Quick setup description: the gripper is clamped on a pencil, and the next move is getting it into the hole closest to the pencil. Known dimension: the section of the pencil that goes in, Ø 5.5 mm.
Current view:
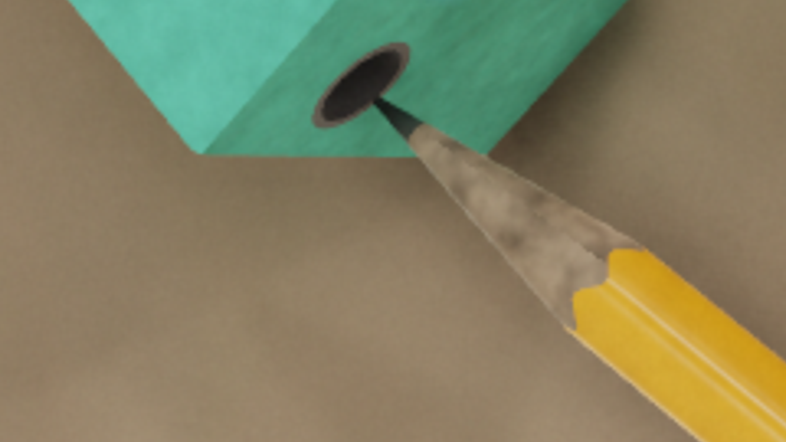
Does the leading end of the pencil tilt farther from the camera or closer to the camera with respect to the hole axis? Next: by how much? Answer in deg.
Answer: farther, 2 degrees

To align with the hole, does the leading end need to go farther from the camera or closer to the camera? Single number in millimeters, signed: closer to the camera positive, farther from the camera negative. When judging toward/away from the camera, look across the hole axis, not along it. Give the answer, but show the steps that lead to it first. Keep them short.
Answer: Leading end at [374, 98], hole at [361, 85]
Gap along the axis ≈ 0.5 mm
Pushed straight in, it lands at [369, 93]
Its miss has a component of 10.9 px farther from the camera
Scale that way ≈ 5.71 px/mm
Offset = 10.9 / 5.71 = 1.9 mm
=> 1.9

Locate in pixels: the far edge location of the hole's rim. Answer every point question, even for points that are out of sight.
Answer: [373, 99]

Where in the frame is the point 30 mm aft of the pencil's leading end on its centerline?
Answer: [729, 391]

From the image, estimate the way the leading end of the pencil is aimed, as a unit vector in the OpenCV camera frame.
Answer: [-0.73, -0.59, 0.35]

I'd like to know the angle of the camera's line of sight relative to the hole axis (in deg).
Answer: 69 degrees

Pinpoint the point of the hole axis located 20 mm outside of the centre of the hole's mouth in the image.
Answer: [559, 318]
